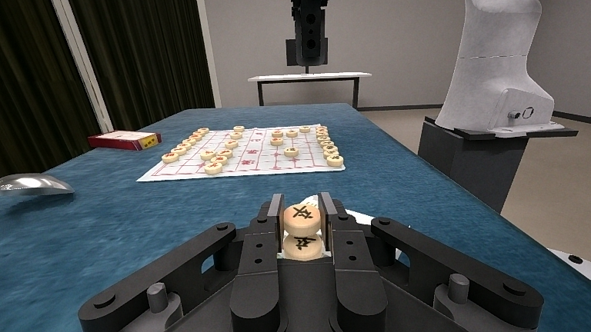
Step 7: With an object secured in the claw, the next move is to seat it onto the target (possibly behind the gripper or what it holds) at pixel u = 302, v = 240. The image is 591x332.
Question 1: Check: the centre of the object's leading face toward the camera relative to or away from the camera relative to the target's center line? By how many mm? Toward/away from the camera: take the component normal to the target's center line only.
Away, 6 mm

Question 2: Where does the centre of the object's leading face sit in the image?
(302, 225)

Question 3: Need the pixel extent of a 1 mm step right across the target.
1.5

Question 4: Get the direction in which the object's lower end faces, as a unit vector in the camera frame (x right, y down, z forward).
[0.04, 0.92, 0.40]

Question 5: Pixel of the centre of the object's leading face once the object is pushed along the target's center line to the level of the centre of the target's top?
(302, 234)

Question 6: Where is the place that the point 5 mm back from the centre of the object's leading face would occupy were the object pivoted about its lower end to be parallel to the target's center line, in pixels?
(302, 219)

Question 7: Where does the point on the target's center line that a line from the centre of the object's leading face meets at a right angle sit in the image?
(302, 231)
